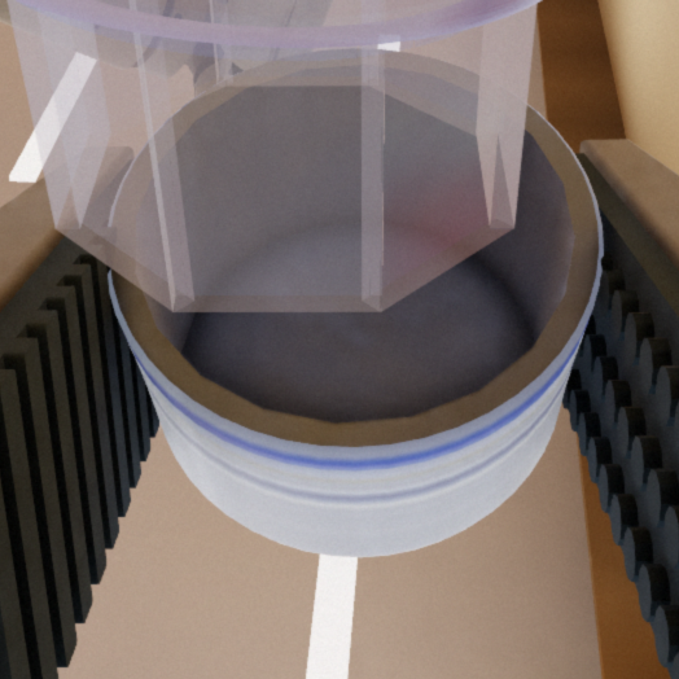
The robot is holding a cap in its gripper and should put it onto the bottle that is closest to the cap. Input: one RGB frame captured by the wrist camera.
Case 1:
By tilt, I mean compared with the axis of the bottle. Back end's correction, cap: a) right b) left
b
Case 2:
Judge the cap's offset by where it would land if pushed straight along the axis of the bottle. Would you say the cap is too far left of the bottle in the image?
No
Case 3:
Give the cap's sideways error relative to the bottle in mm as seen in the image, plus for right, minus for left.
+4 mm
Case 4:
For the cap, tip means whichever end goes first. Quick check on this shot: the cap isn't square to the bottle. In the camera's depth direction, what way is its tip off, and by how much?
Toward the camera, 19.2°
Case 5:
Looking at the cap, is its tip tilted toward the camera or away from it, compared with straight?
toward
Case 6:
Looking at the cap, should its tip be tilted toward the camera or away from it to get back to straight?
away
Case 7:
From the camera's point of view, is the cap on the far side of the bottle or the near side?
The far side
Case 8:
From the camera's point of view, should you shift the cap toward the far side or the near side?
The near side
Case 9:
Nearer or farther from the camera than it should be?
farther
